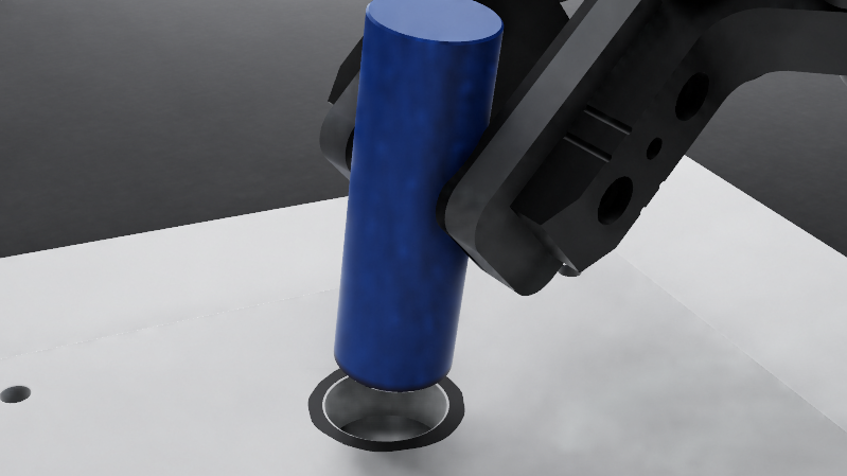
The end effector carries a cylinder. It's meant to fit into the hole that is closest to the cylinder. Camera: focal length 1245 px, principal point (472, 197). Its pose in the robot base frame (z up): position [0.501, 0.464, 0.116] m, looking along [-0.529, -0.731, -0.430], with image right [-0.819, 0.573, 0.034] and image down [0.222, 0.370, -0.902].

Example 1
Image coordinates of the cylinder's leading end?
(393, 357)

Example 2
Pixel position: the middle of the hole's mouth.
(386, 403)

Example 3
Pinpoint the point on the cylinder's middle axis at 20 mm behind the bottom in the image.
(408, 230)

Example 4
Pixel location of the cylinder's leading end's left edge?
(333, 353)

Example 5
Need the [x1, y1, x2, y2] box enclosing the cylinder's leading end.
[333, 322, 452, 395]

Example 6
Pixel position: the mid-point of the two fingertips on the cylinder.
(456, 175)

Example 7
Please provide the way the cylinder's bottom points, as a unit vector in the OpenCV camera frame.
[-0.13, 0.87, 0.48]

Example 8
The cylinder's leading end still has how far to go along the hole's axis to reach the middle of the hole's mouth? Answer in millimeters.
9 mm

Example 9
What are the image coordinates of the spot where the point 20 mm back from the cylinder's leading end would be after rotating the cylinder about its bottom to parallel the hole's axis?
(393, 224)

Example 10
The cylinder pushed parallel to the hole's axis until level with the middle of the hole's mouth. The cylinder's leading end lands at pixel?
(392, 410)

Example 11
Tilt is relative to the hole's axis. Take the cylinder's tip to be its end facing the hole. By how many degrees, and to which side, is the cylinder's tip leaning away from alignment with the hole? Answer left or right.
5 degrees, left

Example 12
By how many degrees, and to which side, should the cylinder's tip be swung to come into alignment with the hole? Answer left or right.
5 degrees, right

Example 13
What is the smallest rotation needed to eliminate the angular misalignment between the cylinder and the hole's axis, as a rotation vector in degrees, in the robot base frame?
[6, 2, 0]

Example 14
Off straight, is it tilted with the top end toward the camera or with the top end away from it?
Top toward

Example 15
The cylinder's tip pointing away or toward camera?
away

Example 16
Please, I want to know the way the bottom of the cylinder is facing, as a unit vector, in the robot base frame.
[0.04, -0.11, -0.99]

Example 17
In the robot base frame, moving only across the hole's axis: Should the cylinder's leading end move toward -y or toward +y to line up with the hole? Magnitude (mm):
2 mm -y

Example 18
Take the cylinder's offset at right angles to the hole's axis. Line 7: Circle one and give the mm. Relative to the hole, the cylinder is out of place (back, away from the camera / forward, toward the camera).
Forward, toward the camera, 2 mm
